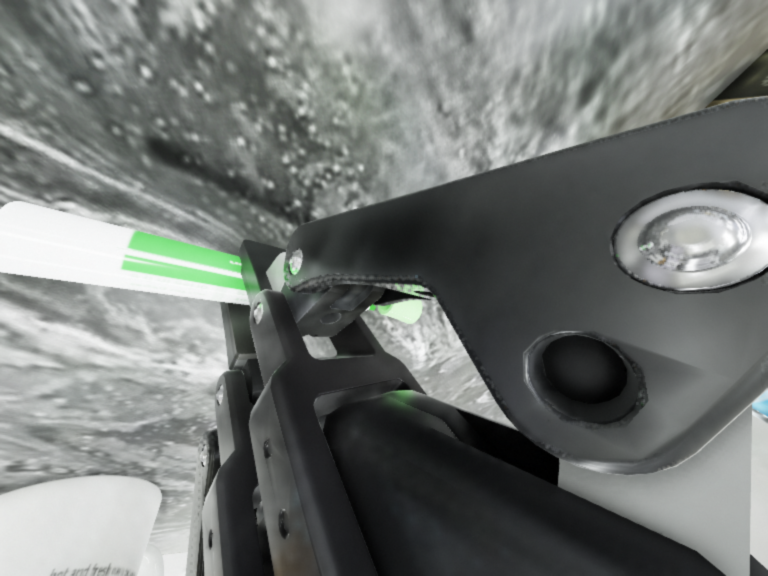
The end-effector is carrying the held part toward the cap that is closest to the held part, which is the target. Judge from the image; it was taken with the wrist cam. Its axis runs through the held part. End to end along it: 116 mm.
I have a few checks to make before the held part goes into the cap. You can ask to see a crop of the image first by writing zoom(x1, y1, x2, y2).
zoom(330, 260, 430, 360)
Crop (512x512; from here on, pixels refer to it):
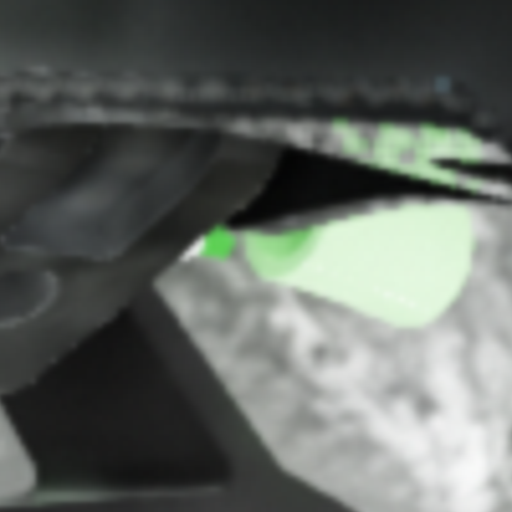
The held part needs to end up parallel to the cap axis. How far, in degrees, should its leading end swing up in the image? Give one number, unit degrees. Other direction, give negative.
-5
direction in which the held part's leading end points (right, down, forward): [0.70, 0.20, 0.69]
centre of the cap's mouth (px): [286, 208]
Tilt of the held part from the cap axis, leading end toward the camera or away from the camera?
away
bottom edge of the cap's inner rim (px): [269, 260]
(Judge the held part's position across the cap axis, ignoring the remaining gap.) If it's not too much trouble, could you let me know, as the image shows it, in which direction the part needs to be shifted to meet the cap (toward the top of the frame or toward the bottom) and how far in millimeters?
Toward the top of the frame, 6 mm
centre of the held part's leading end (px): [225, 242]
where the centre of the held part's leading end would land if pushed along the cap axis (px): [281, 260]
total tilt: 11°
